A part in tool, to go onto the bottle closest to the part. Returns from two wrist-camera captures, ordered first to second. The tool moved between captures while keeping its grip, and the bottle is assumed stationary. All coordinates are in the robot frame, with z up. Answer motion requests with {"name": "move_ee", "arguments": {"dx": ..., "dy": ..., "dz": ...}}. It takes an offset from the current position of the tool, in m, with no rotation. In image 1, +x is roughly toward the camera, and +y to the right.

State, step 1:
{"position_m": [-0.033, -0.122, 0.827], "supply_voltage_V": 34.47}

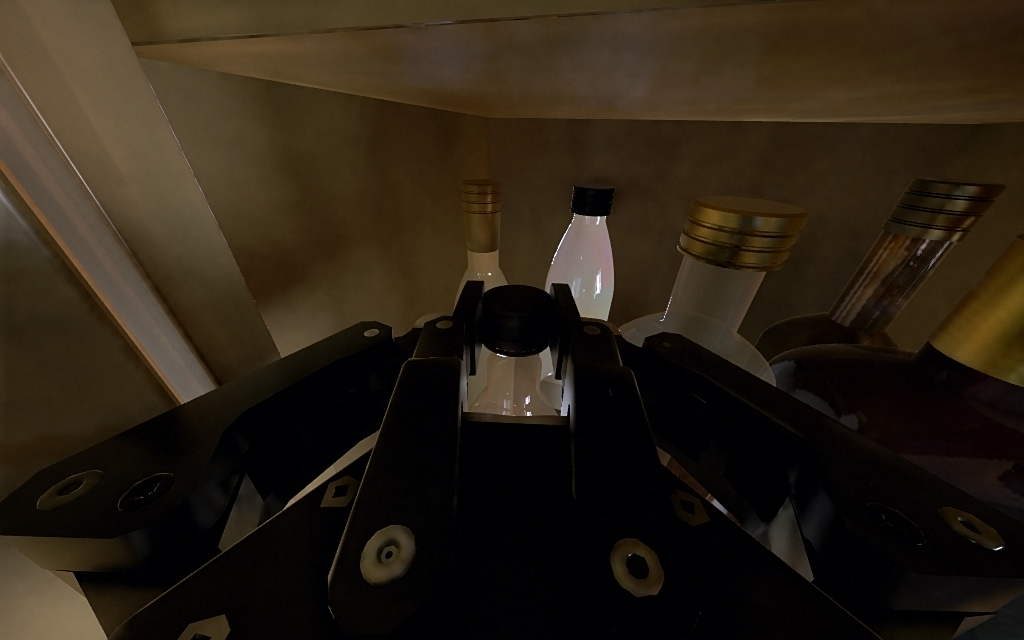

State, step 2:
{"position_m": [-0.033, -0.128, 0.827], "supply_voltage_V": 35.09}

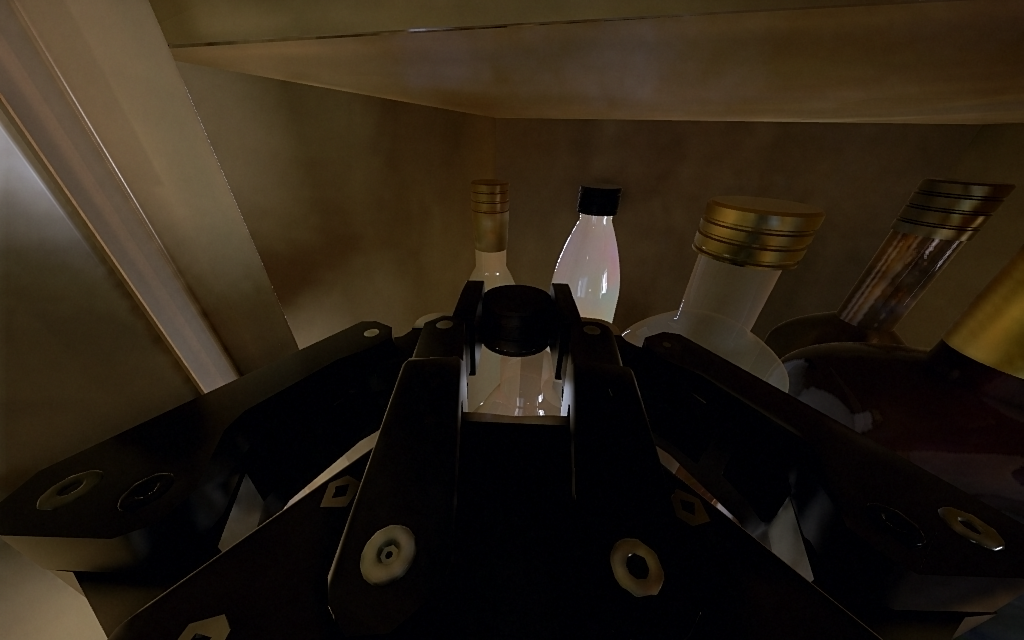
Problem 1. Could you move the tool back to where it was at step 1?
{"name": "move_ee", "arguments": {"dx": 0.000, "dy": 0.006, "dz": 0.000}}
